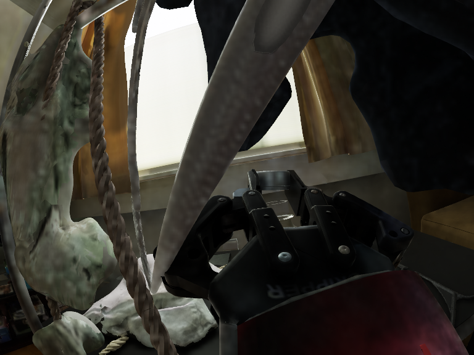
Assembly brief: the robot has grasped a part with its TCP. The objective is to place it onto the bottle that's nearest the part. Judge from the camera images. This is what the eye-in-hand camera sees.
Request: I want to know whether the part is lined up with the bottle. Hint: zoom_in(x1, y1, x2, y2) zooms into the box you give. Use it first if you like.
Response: zoom_in(240, 120, 340, 220)
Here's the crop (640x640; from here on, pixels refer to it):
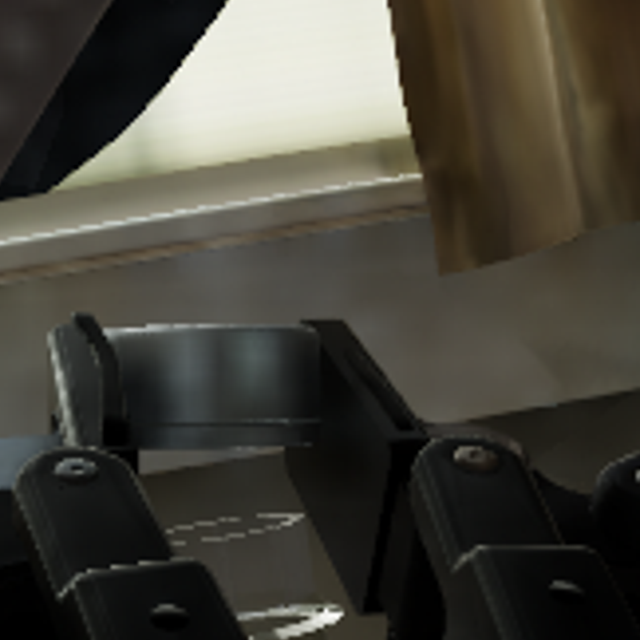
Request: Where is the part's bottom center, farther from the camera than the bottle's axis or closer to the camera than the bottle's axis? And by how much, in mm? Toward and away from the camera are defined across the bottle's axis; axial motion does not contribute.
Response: Can't tell exactly from this view: somewhere between 15.0 mm closer and 5.0 mm farther. I'd look again from closer, or from another side.
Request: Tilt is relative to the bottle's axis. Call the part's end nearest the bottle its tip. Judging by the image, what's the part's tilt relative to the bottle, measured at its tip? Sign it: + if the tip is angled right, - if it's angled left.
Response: -8°
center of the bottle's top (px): (219, 528)
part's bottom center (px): (208, 442)
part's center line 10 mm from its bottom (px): (207, 361)
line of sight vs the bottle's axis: 84°
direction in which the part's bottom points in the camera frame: [0.02, 1.00, 0.00]
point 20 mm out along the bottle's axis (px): (197, 381)
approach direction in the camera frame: [0.15, 0.99, -0.04]
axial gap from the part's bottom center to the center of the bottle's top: 12.3 mm
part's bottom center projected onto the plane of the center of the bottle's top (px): (222, 539)
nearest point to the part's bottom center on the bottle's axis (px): (206, 438)
